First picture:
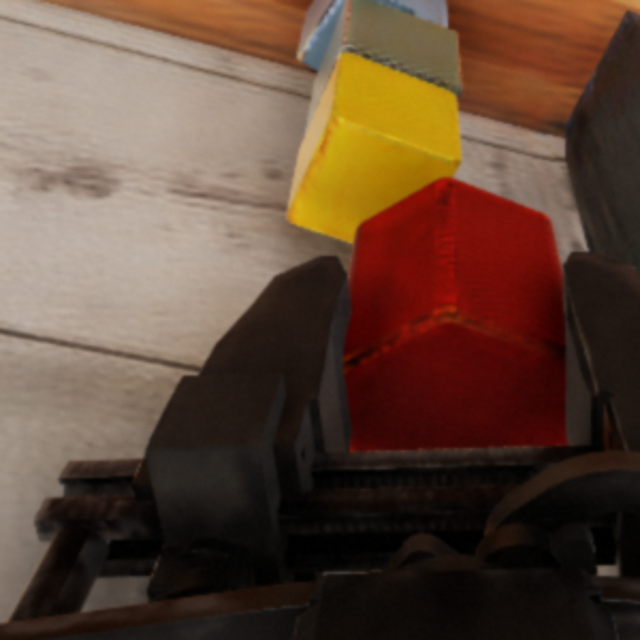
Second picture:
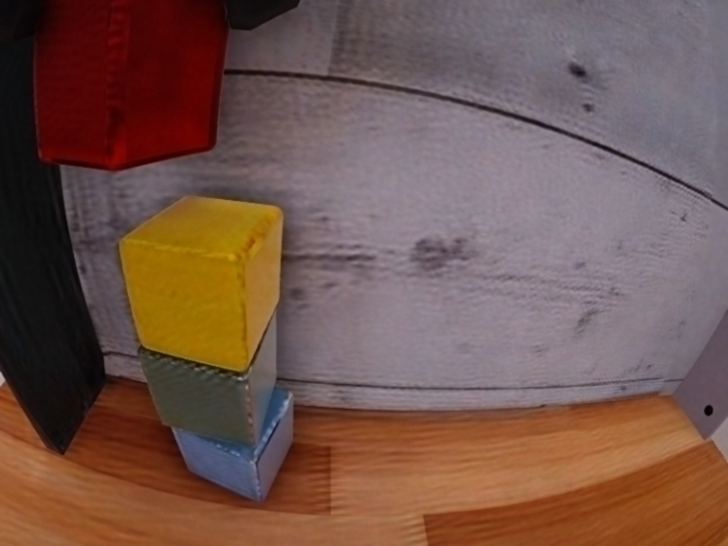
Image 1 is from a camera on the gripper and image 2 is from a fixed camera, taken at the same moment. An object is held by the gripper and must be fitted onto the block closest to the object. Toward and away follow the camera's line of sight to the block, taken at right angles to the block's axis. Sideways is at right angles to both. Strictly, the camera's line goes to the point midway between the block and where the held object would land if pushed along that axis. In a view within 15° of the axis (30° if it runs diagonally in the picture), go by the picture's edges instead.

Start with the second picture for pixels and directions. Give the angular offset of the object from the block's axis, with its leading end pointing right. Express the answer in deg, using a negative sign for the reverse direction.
-1

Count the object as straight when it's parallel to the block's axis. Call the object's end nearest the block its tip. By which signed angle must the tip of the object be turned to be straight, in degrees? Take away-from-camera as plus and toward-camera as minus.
-7°

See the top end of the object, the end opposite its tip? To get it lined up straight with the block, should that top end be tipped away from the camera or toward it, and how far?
Away from the camera, 7 degrees.

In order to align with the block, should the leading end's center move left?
No

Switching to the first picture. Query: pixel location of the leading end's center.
(456, 267)

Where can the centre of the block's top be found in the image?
(371, 194)

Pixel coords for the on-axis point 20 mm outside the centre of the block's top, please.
(367, 258)

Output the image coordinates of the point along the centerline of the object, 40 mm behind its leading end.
(459, 416)

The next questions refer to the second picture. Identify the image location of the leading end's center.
(132, 140)

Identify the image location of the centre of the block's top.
(206, 218)

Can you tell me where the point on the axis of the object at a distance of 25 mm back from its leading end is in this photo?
(137, 24)

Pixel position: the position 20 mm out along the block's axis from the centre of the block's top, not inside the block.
(206, 127)

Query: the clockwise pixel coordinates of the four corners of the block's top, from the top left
(117, 237), (183, 194), (283, 205), (242, 256)

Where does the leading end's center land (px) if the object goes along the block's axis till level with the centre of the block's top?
(136, 214)

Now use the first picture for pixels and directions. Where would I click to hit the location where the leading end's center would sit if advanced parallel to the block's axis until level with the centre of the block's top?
(452, 212)

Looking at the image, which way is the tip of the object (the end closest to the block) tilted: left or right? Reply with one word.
right

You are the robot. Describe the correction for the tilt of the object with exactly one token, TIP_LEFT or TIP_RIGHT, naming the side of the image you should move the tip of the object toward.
TIP_LEFT
